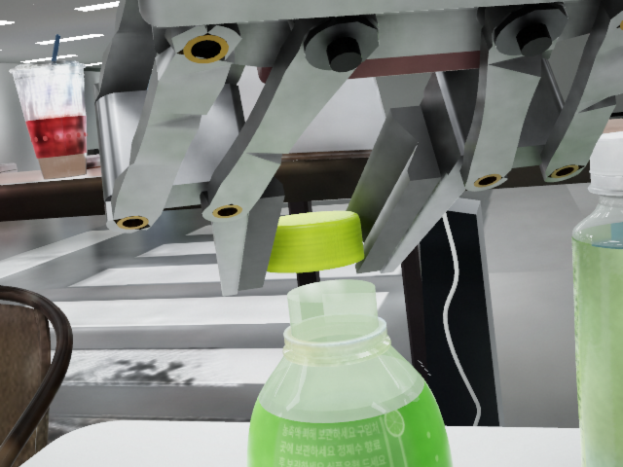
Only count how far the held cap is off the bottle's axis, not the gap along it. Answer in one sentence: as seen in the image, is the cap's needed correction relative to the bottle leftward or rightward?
Its needed correction is rightward.
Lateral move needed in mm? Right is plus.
4.5 mm
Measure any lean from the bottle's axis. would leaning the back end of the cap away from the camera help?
no
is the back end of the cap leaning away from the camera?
yes
